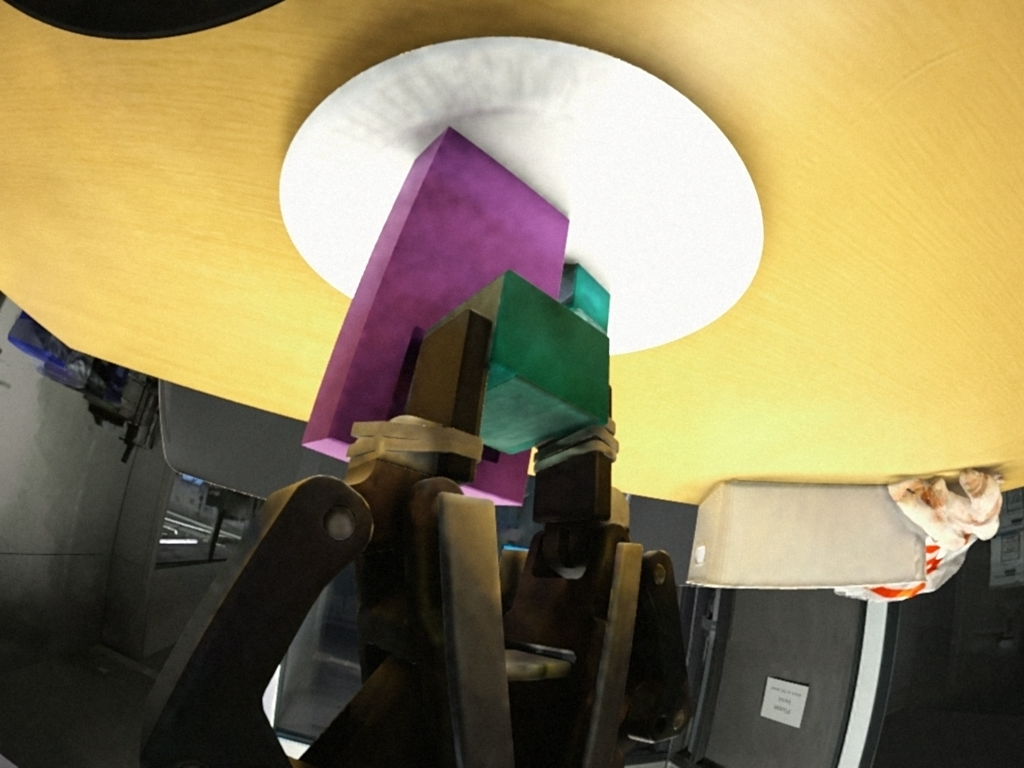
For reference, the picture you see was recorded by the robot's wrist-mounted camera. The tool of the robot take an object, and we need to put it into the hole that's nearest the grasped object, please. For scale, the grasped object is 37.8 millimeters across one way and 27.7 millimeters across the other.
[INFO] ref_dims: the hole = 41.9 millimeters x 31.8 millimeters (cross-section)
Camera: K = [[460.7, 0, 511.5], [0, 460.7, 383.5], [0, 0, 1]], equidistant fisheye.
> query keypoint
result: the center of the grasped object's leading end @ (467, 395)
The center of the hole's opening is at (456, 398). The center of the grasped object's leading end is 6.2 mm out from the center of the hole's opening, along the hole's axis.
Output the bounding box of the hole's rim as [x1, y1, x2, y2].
[384, 324, 515, 466]
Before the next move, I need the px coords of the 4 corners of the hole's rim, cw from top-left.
(414, 324), (515, 378), (497, 466), (384, 422)
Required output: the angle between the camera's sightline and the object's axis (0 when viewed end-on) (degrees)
40 degrees
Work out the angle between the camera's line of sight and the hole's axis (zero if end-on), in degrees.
36 degrees
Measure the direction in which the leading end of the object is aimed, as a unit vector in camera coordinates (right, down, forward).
[-0.64, 0.30, 0.71]
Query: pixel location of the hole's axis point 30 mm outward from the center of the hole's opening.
(522, 380)
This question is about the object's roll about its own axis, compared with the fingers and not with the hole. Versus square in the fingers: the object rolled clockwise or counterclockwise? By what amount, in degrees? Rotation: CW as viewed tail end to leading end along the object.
Clockwise, 3 degrees
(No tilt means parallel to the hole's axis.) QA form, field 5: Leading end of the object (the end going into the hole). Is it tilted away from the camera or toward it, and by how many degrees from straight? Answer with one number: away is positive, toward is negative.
-2°
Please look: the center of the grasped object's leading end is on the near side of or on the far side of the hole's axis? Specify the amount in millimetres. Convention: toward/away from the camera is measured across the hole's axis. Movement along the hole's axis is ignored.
Near side, 0.4 mm
